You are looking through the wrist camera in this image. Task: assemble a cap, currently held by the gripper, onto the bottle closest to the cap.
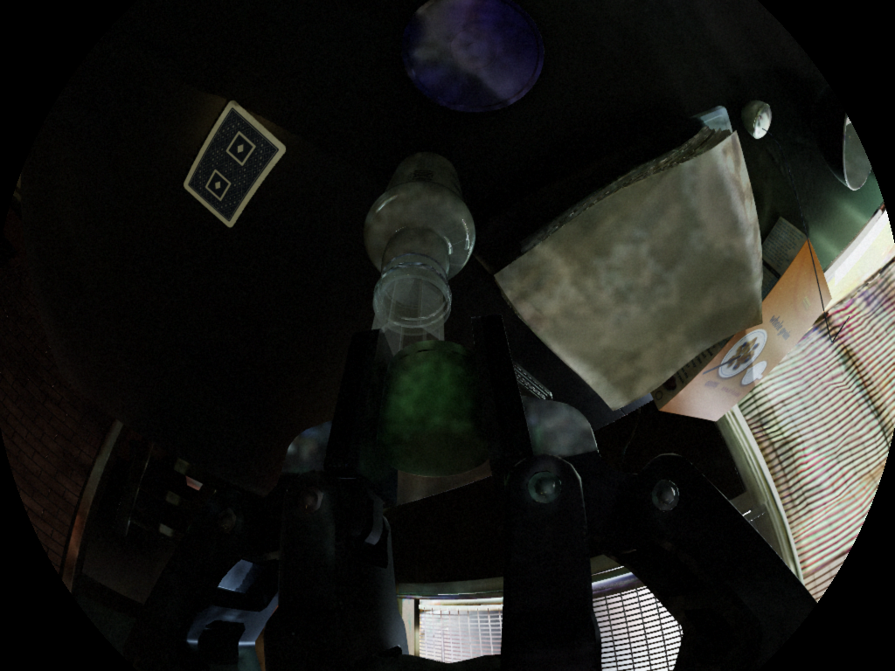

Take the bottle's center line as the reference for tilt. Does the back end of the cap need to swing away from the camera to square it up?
Yes
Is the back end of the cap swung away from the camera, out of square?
No
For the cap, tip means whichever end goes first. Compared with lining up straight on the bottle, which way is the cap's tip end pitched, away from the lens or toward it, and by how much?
Away from the lens, 4°
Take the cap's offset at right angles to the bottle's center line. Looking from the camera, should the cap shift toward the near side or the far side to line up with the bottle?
Near side
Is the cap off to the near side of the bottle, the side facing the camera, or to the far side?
far
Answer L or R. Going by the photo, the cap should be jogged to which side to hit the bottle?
L
